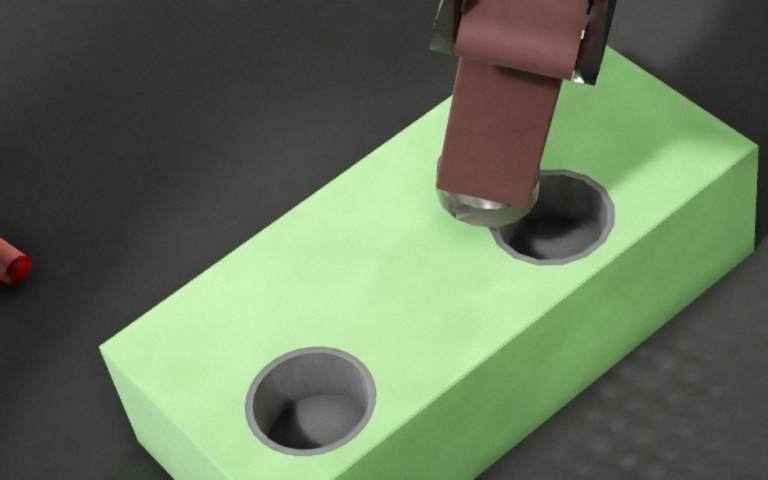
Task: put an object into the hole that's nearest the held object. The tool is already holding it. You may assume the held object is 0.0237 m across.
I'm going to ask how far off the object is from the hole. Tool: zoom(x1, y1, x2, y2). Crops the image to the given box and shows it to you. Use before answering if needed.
zoom(320, 50, 690, 420)
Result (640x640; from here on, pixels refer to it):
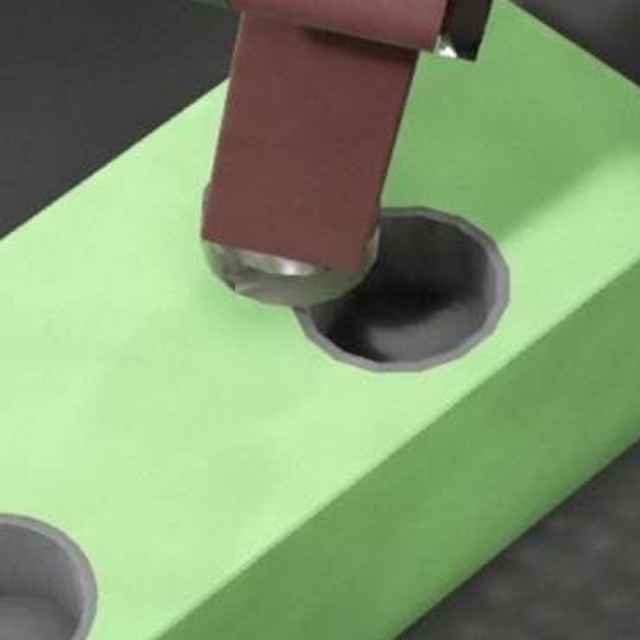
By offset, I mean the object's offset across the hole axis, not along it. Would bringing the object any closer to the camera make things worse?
No
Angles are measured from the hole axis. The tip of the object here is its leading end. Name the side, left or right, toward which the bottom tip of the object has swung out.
left
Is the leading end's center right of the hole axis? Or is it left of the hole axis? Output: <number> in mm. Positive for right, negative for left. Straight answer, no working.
-14.2
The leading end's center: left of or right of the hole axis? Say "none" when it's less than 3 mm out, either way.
left
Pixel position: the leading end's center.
x=289, y=239
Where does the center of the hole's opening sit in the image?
x=400, y=287
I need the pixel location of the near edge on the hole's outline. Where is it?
x=409, y=363
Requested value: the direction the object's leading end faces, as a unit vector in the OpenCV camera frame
[0.00, 0.65, 0.76]
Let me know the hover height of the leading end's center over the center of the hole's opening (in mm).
10.8 mm
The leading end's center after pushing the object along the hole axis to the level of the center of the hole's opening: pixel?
x=295, y=291
